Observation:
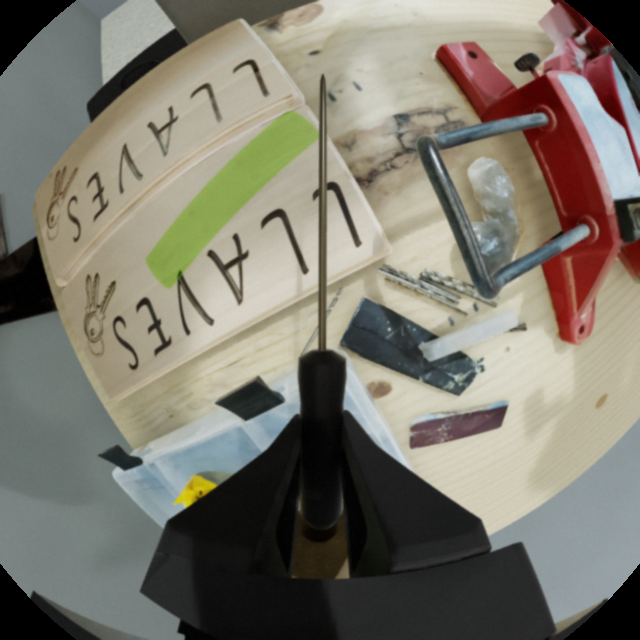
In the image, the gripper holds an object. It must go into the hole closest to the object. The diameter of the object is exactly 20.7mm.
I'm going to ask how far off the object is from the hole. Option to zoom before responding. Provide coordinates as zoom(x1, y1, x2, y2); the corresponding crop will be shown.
zoom(150, 330, 390, 570)
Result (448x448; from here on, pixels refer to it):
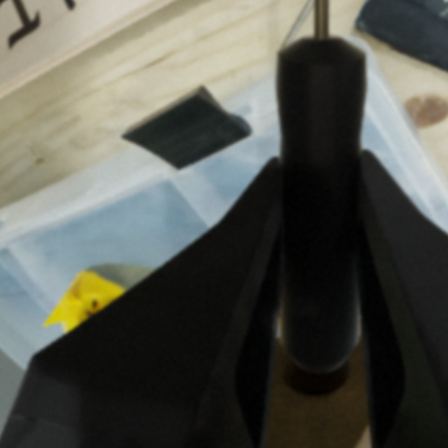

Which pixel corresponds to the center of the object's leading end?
(319,355)

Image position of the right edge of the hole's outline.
(350,366)

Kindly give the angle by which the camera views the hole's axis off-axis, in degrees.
35

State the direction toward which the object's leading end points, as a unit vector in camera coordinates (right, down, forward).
[0.00, 0.99, 0.13]

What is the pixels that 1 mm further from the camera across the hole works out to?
2.4

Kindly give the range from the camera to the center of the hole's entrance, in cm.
17.7 cm

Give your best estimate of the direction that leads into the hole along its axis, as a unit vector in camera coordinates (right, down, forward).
[0.02, 0.98, 0.21]

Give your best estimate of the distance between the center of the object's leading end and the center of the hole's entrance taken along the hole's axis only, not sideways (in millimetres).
22.8

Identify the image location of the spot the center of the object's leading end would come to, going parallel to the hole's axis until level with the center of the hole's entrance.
(320,395)

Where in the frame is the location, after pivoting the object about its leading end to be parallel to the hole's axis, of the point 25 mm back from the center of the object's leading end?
(317,297)

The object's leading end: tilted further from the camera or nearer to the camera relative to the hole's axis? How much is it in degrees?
5 deg nearer

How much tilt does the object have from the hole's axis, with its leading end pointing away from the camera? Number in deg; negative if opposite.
-5

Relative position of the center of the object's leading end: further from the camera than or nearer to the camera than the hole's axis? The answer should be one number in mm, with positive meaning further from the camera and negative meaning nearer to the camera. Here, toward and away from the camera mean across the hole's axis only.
-11.1

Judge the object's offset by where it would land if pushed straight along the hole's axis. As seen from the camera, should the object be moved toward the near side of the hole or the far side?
far

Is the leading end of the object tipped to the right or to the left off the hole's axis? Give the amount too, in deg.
1 deg left

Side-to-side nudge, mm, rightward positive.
-1.4 mm

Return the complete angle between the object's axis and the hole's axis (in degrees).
5
